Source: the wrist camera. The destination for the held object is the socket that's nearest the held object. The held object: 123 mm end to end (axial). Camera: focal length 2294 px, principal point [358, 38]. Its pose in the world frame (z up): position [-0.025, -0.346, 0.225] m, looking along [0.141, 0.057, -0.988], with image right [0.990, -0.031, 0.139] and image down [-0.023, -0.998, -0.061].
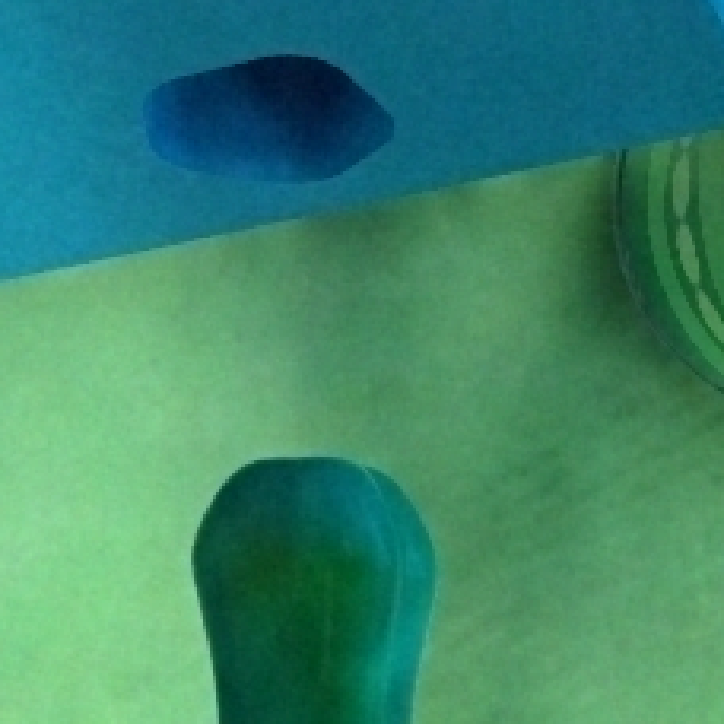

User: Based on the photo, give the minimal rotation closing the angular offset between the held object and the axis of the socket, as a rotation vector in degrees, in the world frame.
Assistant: [-12, 1, -1]
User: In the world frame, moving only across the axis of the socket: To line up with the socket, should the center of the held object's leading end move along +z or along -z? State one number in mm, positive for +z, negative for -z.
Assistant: 5.4
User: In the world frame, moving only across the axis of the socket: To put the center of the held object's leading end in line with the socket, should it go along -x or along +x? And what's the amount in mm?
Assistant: -x, 3.9 mm
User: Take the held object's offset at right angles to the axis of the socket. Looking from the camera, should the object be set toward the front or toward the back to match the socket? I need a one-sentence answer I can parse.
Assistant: It should be set toward the front.
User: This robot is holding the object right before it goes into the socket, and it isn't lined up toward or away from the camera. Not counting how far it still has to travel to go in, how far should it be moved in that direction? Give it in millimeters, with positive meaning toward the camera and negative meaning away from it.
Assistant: +6.6 mm
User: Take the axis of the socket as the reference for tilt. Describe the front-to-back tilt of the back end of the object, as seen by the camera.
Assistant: Leaning away from the camera
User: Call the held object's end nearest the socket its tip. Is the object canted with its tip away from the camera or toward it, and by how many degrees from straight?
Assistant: Tip toward the camera, 12°
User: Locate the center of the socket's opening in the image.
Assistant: [268, 122]
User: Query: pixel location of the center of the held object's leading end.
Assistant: [312, 462]
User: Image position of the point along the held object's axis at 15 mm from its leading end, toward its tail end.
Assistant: [310, 681]
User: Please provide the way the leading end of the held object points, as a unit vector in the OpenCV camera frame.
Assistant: [0.00, -0.94, 0.34]
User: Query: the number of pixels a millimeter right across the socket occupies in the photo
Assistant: 13.5
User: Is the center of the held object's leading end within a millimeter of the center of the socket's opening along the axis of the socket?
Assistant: No
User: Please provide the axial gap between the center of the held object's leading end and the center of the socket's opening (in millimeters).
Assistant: 24.0 mm
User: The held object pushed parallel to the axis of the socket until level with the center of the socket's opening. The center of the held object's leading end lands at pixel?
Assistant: [312, 165]
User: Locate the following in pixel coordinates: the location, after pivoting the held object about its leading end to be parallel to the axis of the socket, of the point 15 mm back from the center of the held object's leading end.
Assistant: [312, 672]
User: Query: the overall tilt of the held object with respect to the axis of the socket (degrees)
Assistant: 12°
